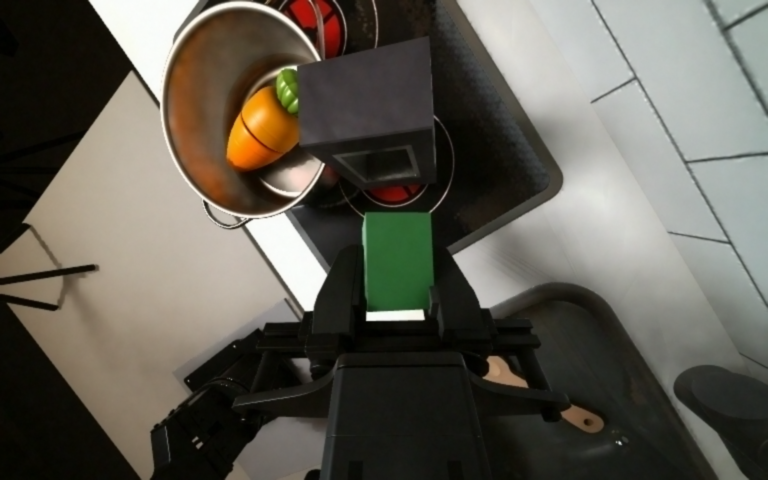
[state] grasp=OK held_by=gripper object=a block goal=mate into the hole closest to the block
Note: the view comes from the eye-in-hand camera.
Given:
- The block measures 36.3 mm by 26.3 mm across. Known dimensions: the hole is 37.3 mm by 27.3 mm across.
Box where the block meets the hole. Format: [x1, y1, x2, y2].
[240, 140, 470, 370]
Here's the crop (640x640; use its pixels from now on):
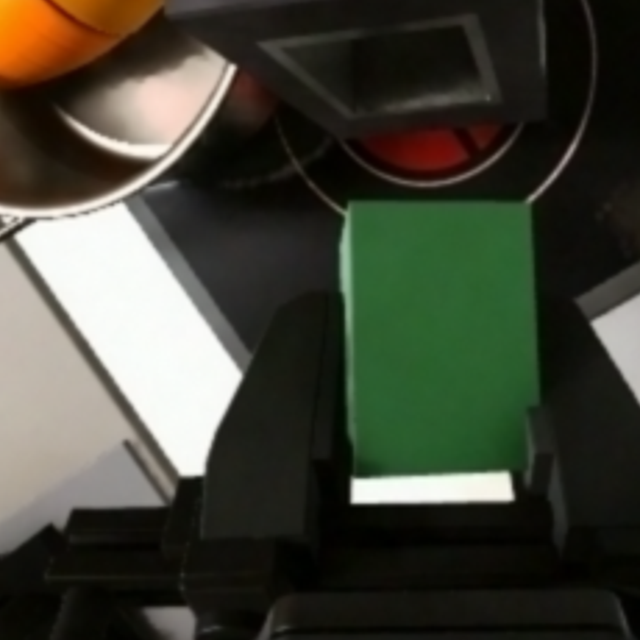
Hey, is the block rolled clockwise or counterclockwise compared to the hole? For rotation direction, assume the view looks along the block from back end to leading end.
clockwise
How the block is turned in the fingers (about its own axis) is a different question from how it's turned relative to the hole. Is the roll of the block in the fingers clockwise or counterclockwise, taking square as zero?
clockwise
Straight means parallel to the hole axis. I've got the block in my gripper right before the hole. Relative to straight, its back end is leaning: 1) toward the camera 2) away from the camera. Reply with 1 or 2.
1
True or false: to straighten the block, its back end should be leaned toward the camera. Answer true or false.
false
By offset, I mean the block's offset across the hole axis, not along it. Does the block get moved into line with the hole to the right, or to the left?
left
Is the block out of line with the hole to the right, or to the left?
right
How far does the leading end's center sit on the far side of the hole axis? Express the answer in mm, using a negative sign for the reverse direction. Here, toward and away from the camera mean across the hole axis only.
-0.7
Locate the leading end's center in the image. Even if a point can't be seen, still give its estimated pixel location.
(422, 225)
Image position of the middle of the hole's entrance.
(398, 77)
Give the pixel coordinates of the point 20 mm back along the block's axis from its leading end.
(425, 345)
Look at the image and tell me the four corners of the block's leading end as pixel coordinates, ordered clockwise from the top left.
(348, 200), (531, 201), (474, 243), (340, 243)
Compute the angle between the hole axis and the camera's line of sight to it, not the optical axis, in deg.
72
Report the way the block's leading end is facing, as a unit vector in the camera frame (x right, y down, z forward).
[-0.02, -0.99, 0.11]
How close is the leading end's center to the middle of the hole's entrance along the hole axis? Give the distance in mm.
25.5 mm
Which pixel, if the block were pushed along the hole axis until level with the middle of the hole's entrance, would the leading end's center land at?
(416, 75)
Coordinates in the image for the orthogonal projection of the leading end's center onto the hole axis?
(403, 226)
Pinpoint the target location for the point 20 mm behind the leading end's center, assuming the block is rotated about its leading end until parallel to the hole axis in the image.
(426, 344)
